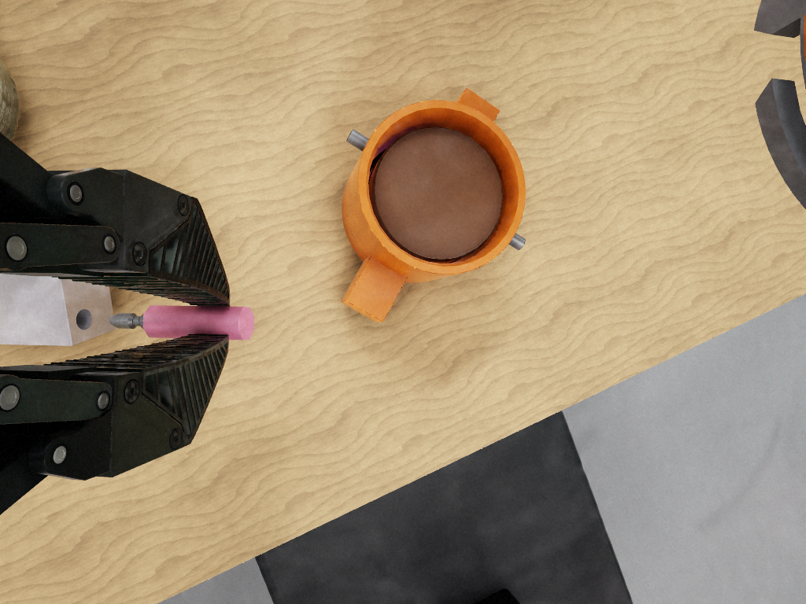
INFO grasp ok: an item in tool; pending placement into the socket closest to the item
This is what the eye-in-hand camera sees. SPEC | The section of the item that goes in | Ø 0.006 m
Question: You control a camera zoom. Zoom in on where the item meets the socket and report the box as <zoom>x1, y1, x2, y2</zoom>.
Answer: <zoom>30, 250, 190, 410</zoom>
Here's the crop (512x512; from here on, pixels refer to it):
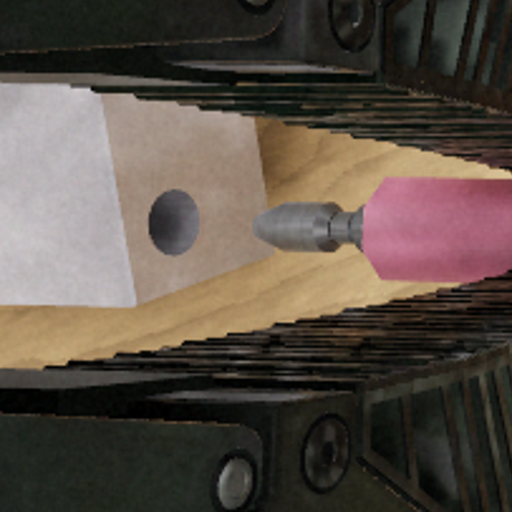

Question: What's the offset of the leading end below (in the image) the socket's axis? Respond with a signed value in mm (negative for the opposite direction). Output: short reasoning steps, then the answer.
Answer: Leading end at (259, 226), socket at (174, 222)
Gap along the axis ≈ 15.2 mm
Pushed straight in, it lands at (149, 225)
Its miss has a component of 2.8 px down in the image
Scale that way ≈ 8.22 px/mm
Offset = 2.8 / 8.22 = 0.3 mm
Answer: 0.3

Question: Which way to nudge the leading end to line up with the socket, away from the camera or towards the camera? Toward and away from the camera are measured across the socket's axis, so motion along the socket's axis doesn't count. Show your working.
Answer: Leading end at (259, 226), socket at (174, 222)
Gap along the axis ≈ 15.2 mm
Pushed straight in, it lands at (149, 225)
Its miss has a component of 24.4 px towards the camera
Scale that way ≈ 6.41 px/mm
Offset = 24.4 / 6.41 = 3.8 mm
Answer: away

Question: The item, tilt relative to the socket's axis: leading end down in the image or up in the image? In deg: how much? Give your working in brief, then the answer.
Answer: Leading end at (259, 226)
30 mm back along its center line: (487, 230)
If it were straight, that would be at (486, 228)
The difference has a component of 2.3 px down in the image
At about 8.66 px/mm, that's 2.3 / 8.66 = 0.3 mm
Its back end leans asin(0.3 / 30) = 1° that way, so its leading end points up in the image
Answer: up, 1°
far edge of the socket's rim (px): (199, 222)
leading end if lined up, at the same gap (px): (282, 223)
